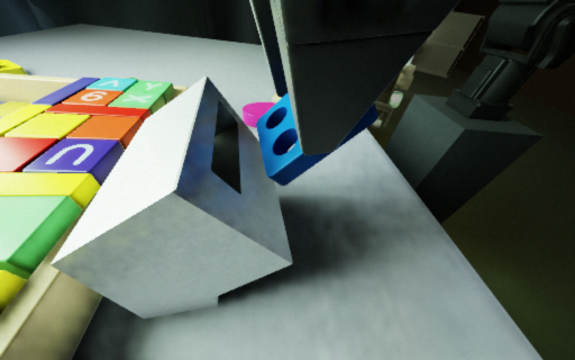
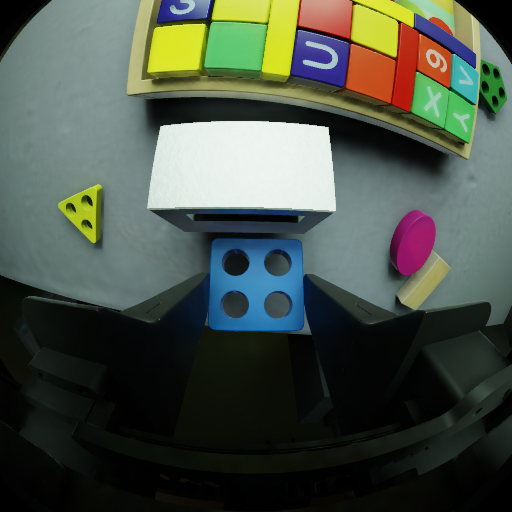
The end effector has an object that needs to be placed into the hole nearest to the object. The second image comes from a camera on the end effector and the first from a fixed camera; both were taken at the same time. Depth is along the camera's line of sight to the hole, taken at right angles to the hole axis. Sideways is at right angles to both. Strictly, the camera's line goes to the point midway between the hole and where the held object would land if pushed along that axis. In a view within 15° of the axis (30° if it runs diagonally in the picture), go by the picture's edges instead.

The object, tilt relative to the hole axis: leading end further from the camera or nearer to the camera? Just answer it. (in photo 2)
further

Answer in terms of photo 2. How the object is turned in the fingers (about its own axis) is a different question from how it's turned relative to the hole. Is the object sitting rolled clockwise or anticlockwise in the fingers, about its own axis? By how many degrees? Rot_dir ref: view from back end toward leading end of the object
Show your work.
Across its leading end, its midline runs from [214, 240] to [299, 241]
Square in the fingers, that would run from [214, 240] to [299, 241]
So it's rolled about 0°
=> 0°

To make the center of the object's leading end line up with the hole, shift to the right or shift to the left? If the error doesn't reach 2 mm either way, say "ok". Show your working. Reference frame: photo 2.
Leading end at [256, 240], hole at [245, 217]
Gap along the axis ≈ 7.6 mm
Pushed straight in, it lands at [257, 225]
Its miss has a component of 11.8 px to the right
Scale that way ≈ 2.13 px/mm
Offset = 11.8 / 2.13 = 5.5 mm
=> left

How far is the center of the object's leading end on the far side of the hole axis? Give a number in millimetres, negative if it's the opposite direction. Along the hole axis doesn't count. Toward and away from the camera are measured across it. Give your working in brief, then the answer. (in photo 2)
Photo 2: leading end at [256, 240], hole at [245, 217]
Photo 1: leading end at [266, 151], hole at [228, 139]
Let g be the gap along the axis, d the offset away from photo 2's camera, and s the offset to the right in photo 2
s ≈ 5.5 mm
In photo 2 it looks 11.2 mm out along the axis: 0.97 g + 0.23 d - 0.01 s = 11.2
In photo 1 it looks 13.2 mm across the axis (down is positive): 0.9 d - 0.43 s = 13.2
Solving: g = 7.5 mm, d = 17.3 mm
=> 17.3

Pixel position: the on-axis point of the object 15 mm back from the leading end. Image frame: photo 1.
[291, 130]

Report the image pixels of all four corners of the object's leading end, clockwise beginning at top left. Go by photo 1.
[255, 122], [266, 132], [280, 188], [266, 178]

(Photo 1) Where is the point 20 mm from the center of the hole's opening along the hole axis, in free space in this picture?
[271, 112]

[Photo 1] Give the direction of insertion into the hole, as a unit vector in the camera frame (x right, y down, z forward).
[-0.87, 0.46, 0.20]

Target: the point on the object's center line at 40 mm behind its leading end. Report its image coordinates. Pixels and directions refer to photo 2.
[256, 322]

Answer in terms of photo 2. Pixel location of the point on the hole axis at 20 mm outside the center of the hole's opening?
[244, 264]

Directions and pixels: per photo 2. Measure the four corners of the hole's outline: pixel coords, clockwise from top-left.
[185, 214], [305, 216], [298, 222], [193, 221]

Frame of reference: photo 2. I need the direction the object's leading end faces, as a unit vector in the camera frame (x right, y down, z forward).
[0.01, -0.97, 0.24]

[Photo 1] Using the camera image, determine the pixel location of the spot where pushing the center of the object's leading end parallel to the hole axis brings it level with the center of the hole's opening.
[252, 158]

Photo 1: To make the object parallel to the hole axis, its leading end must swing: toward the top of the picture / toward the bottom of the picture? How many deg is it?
up, 9°

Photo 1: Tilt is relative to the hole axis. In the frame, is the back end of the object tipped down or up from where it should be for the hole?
up
